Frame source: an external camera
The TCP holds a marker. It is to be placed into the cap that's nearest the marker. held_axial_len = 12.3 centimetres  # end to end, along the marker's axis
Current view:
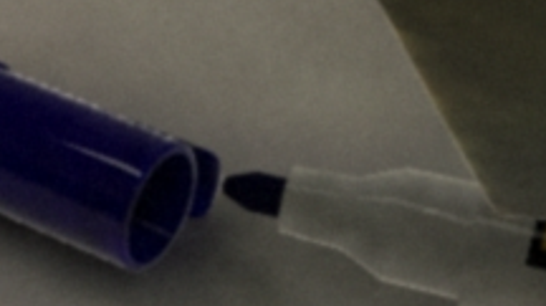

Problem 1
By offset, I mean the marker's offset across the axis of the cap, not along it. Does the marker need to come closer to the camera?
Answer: No.
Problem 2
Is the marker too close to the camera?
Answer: Yes.
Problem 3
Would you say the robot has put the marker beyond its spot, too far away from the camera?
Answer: No
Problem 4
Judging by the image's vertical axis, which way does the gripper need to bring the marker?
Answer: Down
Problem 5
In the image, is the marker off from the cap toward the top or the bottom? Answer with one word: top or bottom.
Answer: top
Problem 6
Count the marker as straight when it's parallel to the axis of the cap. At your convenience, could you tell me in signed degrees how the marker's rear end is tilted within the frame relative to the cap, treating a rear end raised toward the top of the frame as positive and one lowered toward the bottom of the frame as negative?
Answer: +10°
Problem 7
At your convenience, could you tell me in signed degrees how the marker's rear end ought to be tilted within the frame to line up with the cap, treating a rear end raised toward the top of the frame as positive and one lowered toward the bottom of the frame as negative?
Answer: -10°
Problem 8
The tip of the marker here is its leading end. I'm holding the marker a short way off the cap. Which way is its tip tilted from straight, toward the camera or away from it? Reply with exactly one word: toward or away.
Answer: toward
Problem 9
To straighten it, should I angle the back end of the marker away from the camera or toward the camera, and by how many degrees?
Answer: Toward the camera, 13 degrees
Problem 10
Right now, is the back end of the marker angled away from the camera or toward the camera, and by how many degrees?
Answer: Away from the camera, 13 degrees
